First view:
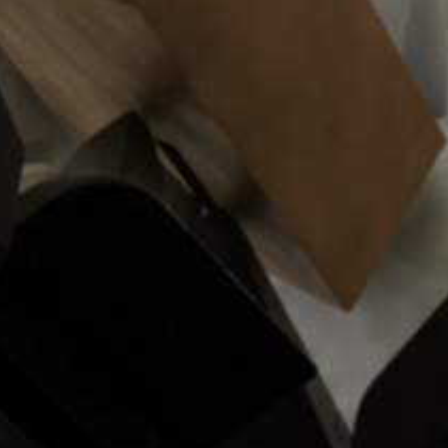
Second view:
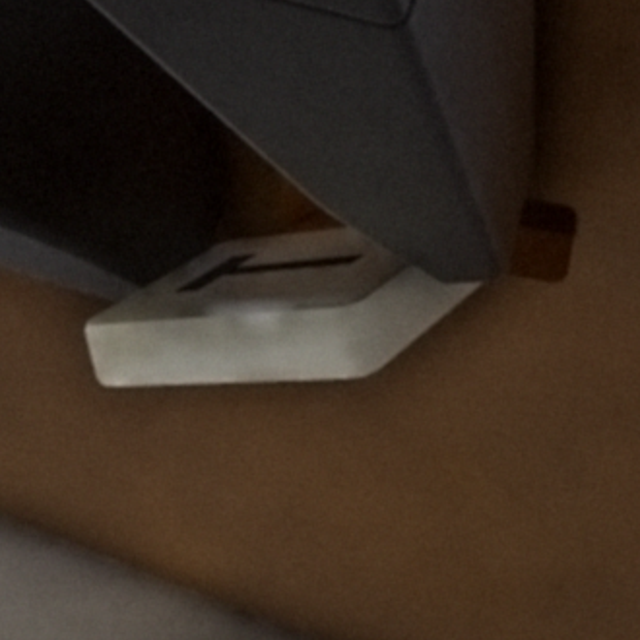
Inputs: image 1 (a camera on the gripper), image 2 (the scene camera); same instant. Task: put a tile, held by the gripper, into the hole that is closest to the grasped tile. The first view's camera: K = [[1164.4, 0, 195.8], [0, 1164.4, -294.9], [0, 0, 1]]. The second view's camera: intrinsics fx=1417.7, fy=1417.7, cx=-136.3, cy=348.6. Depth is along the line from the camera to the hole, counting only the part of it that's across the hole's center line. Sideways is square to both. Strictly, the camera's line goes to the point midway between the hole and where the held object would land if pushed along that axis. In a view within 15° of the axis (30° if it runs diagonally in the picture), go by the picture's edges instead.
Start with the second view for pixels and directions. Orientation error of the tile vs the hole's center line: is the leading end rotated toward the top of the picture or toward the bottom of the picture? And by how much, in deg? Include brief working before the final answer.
Leading end at (349, 257)
10 mm back along its center line: (282, 302)
If it were straight, that would be at (279, 293)
The difference has a component of 9.5 px toward the bottom of the picture
At about 15.61 px/mm, that's 9.5 / 15.61 = 0.6 mm
Its tail end leans asin(0.6 / 10) = 3° that way, so its leading end points toward the top of the picture
Final answer: Up, 3°
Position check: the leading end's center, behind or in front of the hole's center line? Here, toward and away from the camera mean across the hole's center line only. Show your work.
The second view: leading end at (349, 257), hole at (417, 217)
The first view: leading end at (162, 165), hole at (191, 180)
Let g be the gap along the axis, d the offset away from the second view's camera, and s the offset downward in the second view
s ≈ 0.2 mm
In the second view it looks 5.1 mm out along the axis: 0.44 g + 0.9 d = 5.1
In the first view it looks 1.1 mm out along the axis: 0.97 g - 0.04 d + 0.25 s = 1.1
Solving: g = 1.3 mm, d = 5.0 mm
Final answer: Behind
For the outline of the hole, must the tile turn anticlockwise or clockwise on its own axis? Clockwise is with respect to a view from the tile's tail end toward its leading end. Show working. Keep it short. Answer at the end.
Across its leading end, its midline runs from (342, 225) to (355, 288)
Matched to the hole, that would run from (352, 226) to (346, 287)
So it's rolled about 17° anticlockwise
Final answer: Clockwise
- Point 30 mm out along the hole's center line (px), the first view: (69, 358)
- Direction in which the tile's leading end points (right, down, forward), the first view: [0.60, -0.64, 0.48]
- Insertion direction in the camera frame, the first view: [0.58, -0.62, 0.53]
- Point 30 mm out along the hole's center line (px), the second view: (181, 339)
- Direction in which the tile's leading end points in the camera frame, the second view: [0.66, -0.34, 0.67]
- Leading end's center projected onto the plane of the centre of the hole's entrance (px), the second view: (357, 252)
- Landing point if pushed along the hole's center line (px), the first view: (166, 159)
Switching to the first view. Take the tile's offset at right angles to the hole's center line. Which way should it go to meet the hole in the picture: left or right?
Right
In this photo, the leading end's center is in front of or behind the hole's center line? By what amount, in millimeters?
In front, 0.6 mm
